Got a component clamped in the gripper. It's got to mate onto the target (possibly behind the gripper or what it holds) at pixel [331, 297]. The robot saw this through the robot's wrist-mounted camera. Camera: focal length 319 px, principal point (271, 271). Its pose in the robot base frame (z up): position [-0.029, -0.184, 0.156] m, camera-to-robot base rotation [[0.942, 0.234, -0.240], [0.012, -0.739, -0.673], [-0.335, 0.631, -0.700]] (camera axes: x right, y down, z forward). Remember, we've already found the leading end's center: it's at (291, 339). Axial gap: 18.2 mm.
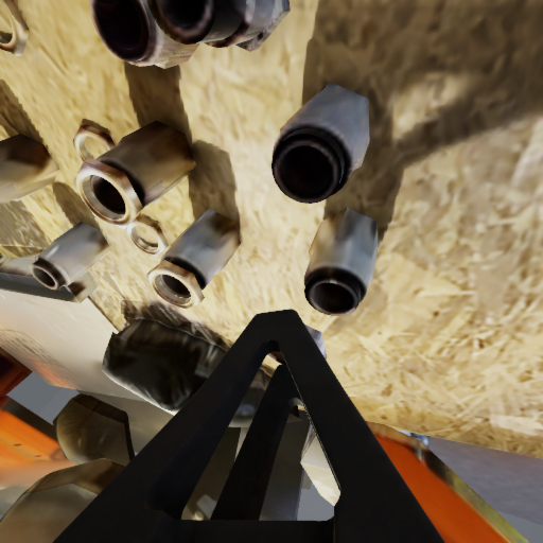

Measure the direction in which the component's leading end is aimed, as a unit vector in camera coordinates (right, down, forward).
[0.33, -0.67, 0.66]

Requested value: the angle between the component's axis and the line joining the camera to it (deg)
58

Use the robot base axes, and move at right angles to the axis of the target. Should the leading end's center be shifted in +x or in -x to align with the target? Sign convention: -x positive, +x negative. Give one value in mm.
-10

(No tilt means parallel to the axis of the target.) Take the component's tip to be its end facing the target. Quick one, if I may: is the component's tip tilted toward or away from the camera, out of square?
Toward

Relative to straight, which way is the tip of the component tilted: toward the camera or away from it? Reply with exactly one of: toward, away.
toward

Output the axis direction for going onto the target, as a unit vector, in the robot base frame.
[0.00, 0.00, -1.00]

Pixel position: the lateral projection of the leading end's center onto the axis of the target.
(320, 333)

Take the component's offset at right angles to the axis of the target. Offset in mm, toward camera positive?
-10 mm

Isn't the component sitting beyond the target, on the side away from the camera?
Yes

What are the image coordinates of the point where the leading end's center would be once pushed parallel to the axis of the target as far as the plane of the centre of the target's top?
(303, 305)

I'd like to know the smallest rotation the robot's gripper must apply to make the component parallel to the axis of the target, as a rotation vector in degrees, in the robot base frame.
[-3, 0, 0]

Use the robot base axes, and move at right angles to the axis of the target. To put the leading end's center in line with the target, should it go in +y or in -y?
+y

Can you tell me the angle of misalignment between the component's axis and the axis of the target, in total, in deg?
3
